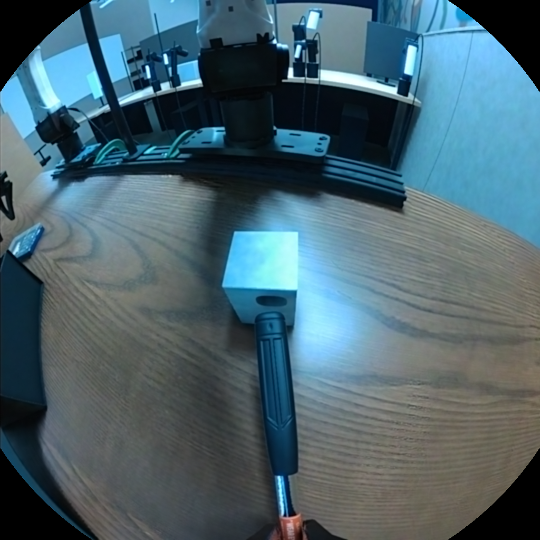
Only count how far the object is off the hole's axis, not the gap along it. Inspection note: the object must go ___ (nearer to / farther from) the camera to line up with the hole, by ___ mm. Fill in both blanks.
Farther from, 11 mm

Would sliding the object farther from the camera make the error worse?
No

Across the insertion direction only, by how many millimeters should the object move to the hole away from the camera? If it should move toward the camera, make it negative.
+11 mm

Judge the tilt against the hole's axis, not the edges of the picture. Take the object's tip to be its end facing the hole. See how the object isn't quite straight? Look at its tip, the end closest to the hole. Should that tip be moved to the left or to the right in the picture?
Right

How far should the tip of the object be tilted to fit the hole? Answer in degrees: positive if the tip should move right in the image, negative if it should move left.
+10°

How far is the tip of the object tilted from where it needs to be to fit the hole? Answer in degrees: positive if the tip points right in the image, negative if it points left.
-10°
